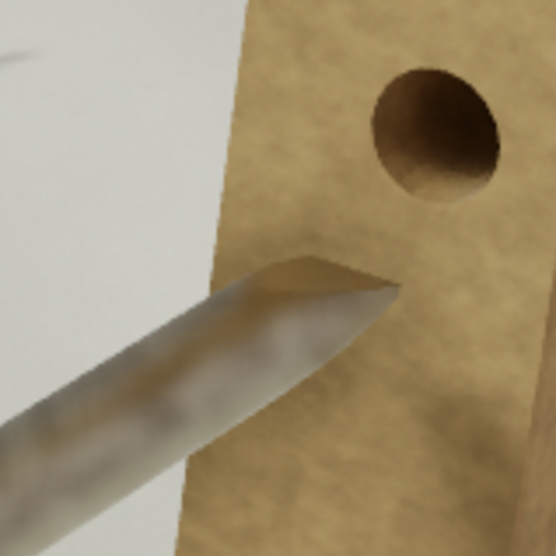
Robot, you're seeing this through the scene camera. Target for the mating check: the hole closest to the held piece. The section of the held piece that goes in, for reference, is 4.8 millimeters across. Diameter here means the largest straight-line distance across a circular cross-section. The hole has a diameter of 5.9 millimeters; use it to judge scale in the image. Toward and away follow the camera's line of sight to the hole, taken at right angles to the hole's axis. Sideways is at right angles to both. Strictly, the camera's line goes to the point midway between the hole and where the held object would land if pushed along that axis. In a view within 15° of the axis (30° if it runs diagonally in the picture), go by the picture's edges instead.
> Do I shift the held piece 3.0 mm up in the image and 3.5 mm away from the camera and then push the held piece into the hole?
No. That move goes the wrong way. Shift the held piece 3.0 mm up in the image and 3.5 mm toward the camera. Then guide it straight in.
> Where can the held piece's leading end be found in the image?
[354, 276]
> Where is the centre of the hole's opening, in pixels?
[435, 136]
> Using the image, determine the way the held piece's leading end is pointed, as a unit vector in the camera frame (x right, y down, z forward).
[0.38, -0.32, 0.87]
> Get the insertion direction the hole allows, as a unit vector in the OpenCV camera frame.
[0.38, -0.33, 0.87]
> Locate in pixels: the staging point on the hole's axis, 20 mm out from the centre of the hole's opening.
[202, 282]
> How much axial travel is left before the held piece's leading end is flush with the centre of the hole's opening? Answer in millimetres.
5.4 mm
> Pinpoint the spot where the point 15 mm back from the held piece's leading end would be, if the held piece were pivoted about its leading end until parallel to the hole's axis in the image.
[176, 392]
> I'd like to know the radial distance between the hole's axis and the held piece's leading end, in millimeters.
4.6 mm
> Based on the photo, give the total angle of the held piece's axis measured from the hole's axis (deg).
0 degrees
